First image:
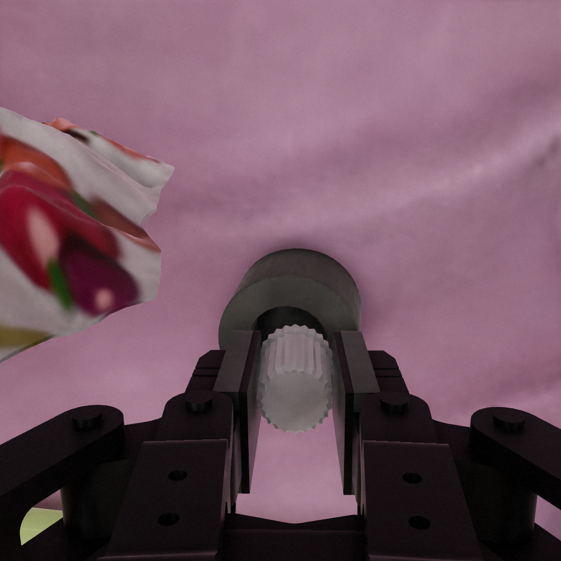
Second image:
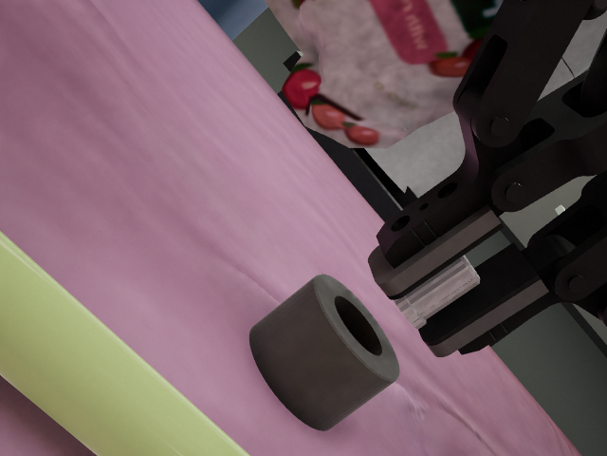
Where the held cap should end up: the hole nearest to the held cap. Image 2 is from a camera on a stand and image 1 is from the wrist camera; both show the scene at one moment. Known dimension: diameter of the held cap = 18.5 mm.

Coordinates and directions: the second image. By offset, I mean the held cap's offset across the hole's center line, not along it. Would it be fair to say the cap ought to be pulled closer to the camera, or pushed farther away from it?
pulled
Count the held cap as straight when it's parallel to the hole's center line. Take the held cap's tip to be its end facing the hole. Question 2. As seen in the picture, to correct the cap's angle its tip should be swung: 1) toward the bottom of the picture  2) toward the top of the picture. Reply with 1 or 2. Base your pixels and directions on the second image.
1
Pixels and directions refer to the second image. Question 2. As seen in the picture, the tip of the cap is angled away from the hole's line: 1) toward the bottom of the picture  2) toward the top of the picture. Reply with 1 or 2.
2
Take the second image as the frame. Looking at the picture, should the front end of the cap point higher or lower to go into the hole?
lower
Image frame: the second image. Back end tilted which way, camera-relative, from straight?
Away from the camera.
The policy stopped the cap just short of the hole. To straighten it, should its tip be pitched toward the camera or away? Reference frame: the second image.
Its tip should be pitched away from the camera.
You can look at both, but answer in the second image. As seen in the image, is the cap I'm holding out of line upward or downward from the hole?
downward
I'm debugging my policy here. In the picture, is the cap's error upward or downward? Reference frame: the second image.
Downward
